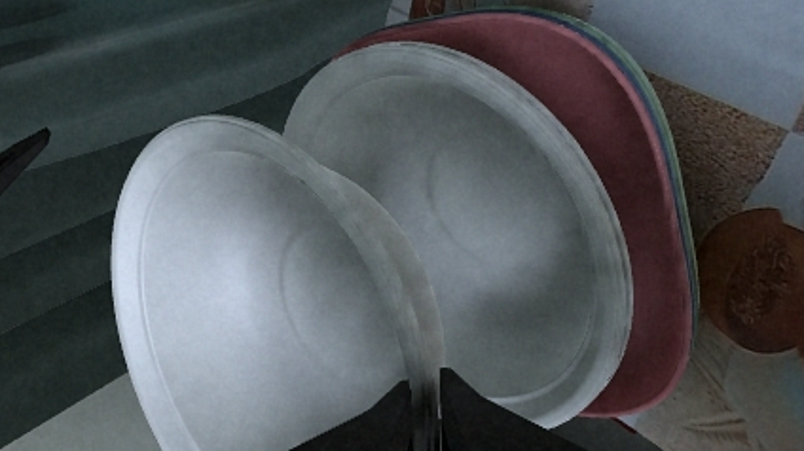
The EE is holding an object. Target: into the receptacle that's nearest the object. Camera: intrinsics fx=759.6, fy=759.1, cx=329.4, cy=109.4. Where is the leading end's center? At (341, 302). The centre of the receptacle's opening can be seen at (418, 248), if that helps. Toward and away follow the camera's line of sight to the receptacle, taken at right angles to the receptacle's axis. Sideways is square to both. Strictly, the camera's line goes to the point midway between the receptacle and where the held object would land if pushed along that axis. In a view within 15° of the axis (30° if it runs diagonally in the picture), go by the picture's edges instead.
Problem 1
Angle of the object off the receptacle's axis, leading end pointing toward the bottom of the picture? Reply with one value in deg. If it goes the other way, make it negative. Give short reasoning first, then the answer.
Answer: Leading end at (341, 302)
30 mm back along its center line: (273, 335)
If it were straight, that would be at (274, 348)
The difference has a component of 11.1 px toward the top of the picture
At about 3.4 px/mm, that's 11.1 / 3.4 = 3.3 mm
Its rear end leans asin(3.3 / 30) = 6° that way, so its leading end points toward the bottom of the picture
Answer: 6

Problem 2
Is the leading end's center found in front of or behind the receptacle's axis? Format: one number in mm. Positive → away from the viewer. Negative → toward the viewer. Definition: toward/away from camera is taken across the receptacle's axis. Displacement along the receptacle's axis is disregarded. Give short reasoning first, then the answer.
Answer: Leading end at (341, 302), receptacle at (418, 248)
Gap along the axis ≈ 25.1 mm
Pushed straight in, it lands at (389, 269)
Its miss has a component of 36.0 px away from the viewer
Scale that way ≈ 1.94 px/mm
Offset = 36.0 / 1.94 = 18.6 mm
Answer: 18.6

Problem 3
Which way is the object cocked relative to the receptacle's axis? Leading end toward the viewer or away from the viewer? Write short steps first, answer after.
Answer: Leading end at (341, 302)
30 mm back along its center line: (273, 335)
If it were straight, that would be at (274, 348)
The difference has a component of 4.9 px toward the viewer
At about 1.71 px/mm, that's 4.9 / 1.71 = 2.9 mm
Its rear end leans asin(2.9 / 30) = 6° that way, so its leading end points away from the viewer
Answer: Away

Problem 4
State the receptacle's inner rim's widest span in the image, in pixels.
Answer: 397 px

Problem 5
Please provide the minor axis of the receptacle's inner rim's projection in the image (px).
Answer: 268 px

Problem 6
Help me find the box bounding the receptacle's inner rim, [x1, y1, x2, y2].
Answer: [286, 63, 601, 424]

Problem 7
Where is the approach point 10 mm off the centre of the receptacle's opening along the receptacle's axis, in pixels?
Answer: (399, 260)

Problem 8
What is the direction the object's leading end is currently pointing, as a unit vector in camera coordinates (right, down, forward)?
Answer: [0.69, -0.15, 0.71]

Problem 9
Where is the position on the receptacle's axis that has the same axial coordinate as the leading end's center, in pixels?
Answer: (369, 281)
